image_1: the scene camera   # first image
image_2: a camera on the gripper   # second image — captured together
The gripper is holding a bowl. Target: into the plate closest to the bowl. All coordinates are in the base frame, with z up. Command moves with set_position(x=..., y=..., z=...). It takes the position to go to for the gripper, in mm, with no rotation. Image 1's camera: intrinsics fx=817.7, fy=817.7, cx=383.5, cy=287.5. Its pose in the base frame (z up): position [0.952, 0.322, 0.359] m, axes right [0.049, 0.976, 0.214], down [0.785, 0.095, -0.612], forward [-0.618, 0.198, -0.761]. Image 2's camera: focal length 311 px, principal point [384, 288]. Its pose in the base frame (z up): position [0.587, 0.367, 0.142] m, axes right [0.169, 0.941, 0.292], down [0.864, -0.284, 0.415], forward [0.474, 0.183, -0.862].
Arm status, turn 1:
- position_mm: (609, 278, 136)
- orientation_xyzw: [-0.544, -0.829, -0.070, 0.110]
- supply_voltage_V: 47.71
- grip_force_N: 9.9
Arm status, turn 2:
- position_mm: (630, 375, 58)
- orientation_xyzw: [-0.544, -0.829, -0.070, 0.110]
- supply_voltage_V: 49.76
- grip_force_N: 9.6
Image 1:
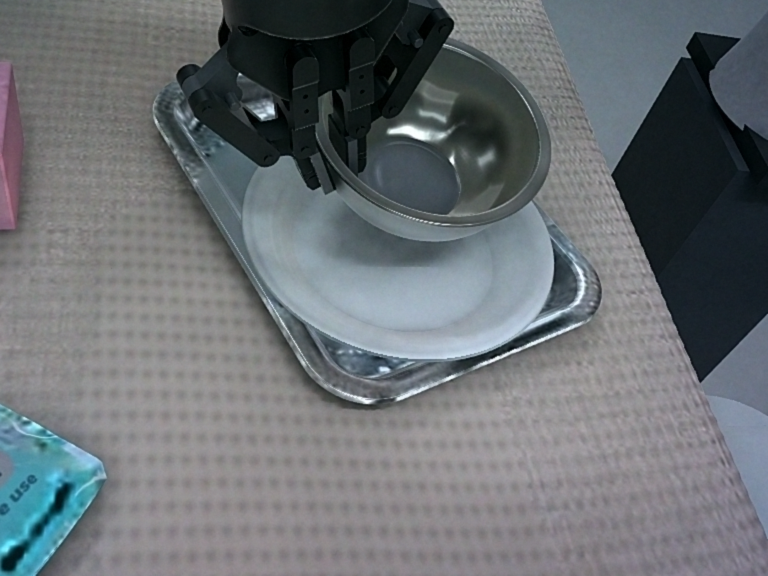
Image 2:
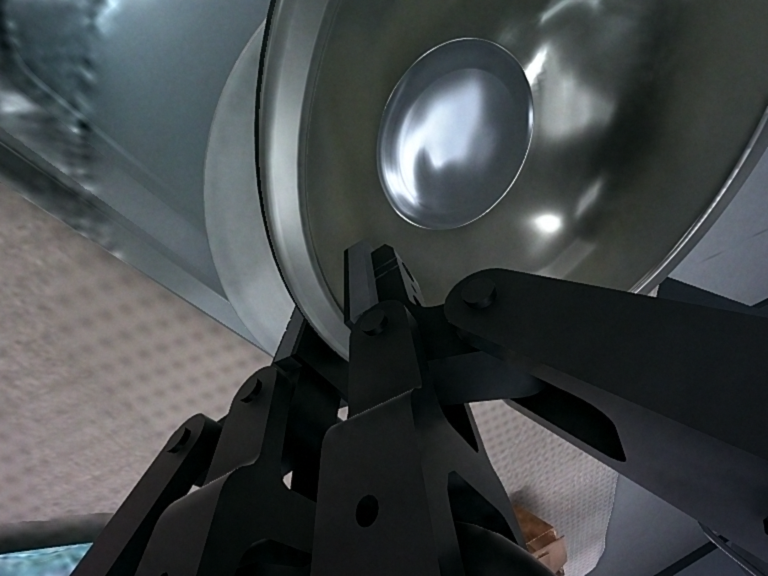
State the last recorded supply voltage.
49.76 V
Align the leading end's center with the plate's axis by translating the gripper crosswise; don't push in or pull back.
set_position(x=663, y=371, z=58)
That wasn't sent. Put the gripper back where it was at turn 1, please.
set_position(x=609, y=278, z=136)
